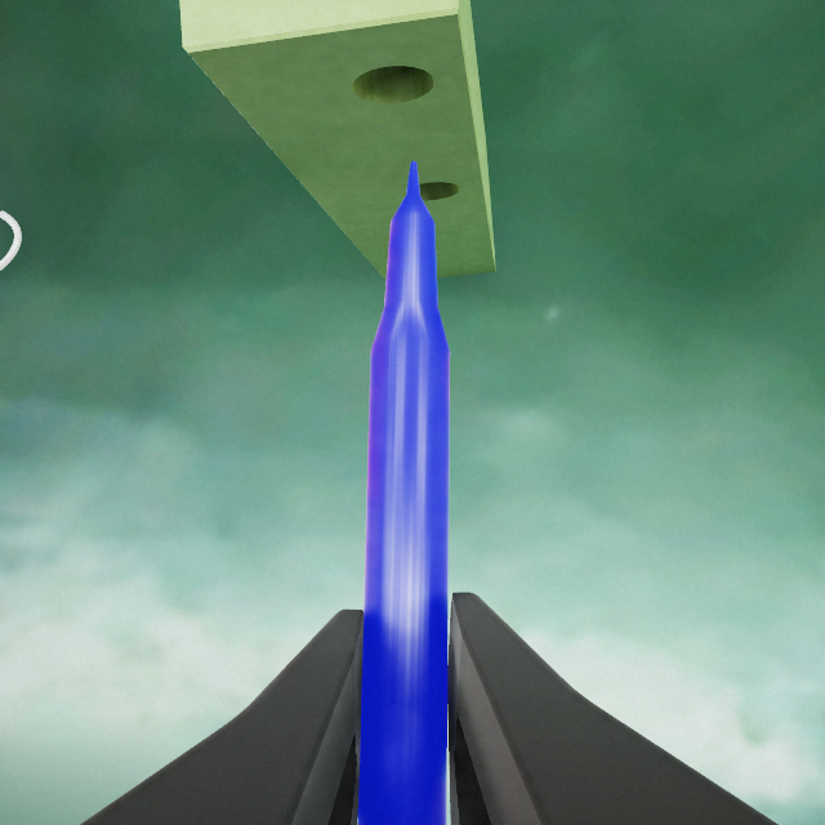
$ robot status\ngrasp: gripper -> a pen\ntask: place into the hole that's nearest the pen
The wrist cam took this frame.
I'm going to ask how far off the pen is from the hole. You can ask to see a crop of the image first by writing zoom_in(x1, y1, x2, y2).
zoom_in(120, 0, 600, 480)
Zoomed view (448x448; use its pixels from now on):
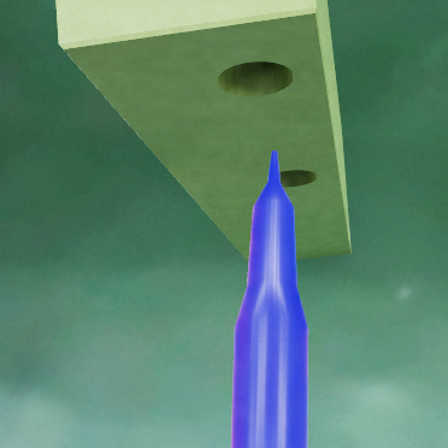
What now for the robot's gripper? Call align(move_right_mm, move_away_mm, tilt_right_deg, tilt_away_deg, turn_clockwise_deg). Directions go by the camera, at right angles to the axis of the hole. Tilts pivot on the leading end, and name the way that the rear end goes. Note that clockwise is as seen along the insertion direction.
align(-2.1, 4.9, 5, 9, 0)
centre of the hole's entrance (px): [255, 79]
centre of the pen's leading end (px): [274, 151]
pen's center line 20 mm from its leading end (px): [272, 281]
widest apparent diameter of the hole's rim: 77 px
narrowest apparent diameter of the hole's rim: 35 px
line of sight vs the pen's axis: 61°
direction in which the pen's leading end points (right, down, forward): [0.02, -0.98, 0.20]
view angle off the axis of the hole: 66°
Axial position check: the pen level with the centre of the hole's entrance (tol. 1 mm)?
no
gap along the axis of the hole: 13.2 mm
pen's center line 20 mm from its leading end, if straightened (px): [284, 286]
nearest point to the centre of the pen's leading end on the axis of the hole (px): [261, 164]
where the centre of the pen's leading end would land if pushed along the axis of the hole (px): [267, 64]
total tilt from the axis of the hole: 11°
